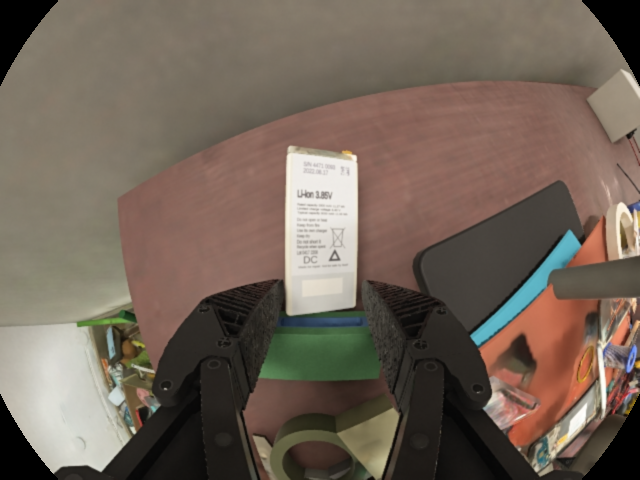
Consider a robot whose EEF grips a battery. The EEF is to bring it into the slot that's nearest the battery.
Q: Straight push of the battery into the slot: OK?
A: Not yet. Tilt the battery's back end 9° toward the camera, pivoting on its leading end. Twist it 24° clockwise, as seen from its back end. Then push it straight in.

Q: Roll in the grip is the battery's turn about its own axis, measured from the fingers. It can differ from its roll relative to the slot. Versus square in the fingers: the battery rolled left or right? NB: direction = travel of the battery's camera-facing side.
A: right

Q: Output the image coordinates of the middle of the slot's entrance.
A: [321, 322]

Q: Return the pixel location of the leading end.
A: [322, 311]

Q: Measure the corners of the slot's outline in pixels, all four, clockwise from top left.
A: [282, 317], [361, 317], [363, 325], [279, 325]

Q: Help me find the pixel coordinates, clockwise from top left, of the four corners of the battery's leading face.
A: [285, 314], [352, 306], [356, 308], [287, 316]

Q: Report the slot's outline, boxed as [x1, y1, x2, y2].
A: [279, 317, 363, 325]

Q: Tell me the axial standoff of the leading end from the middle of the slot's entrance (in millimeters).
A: 7.7 mm

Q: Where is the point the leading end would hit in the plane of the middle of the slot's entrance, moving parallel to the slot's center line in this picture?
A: [322, 322]
